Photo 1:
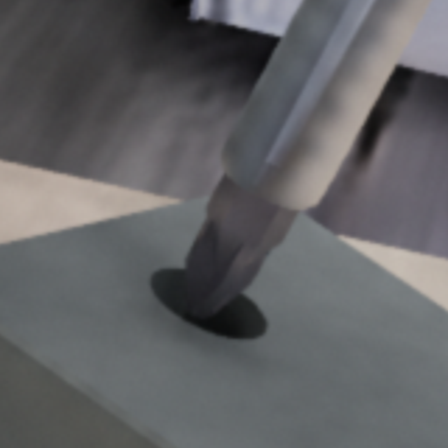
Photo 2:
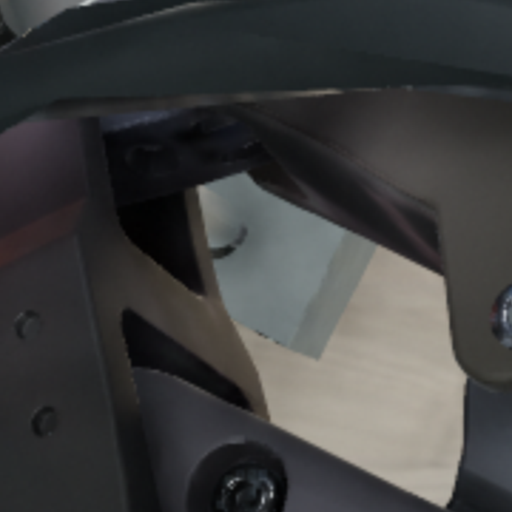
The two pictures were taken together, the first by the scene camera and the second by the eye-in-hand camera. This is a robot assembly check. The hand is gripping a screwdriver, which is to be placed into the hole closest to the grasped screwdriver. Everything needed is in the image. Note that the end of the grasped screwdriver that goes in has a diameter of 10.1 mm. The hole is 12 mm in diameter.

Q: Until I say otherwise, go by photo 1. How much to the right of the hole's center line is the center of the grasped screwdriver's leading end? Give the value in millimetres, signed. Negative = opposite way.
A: -0.7
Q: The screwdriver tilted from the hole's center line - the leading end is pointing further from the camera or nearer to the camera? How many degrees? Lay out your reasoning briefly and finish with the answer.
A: Leading end at (196, 312)
30 mm back along its center line: (349, 32)
If it were straight, that would be at (345, 37)
The difference has a component of 7.6 px further from the camera
At about 2.78 px/mm, that's 7.6 / 2.78 = 2.7 mm
Its tail end leans asin(2.7 / 30) = 5° that way, so its leading end points nearer to the camera
Answer: 5 degrees nearer
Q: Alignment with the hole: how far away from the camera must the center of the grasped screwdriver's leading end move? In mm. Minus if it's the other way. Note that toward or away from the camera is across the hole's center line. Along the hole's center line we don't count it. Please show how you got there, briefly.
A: Photo 1: leading end at (196, 312), hole at (209, 303)
Photo 2: leading end at (240, 236), hole at (214, 231)
Let g be the gap along the axis, d the offset away from photo 1's camera, and s the offset to the right in photo 1
s ≈ -0.7 mm
In photo 1 it looks -1.3 mm out along the axis: 0.91 g + 0.41 d = -1.3
In photo 2 it looks -5.0 mm out along the axis: 0.3 g + 0.85 d + 0.43 s = -5.0
Solving: g = 1.3 mm, d = -6.0 mm
Answer: 6.0
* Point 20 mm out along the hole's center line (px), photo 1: (304, 128)
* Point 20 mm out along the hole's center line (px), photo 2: (189, 215)
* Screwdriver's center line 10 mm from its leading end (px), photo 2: (224, 227)
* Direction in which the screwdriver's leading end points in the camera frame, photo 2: [0.36, 0.30, 0.88]
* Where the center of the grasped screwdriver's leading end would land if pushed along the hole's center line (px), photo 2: (241, 237)
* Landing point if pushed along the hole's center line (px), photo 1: (190, 323)
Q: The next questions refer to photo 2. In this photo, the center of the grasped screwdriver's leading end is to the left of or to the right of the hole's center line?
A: Right
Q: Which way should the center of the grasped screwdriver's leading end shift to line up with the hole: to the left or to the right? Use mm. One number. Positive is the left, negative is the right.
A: 5.9
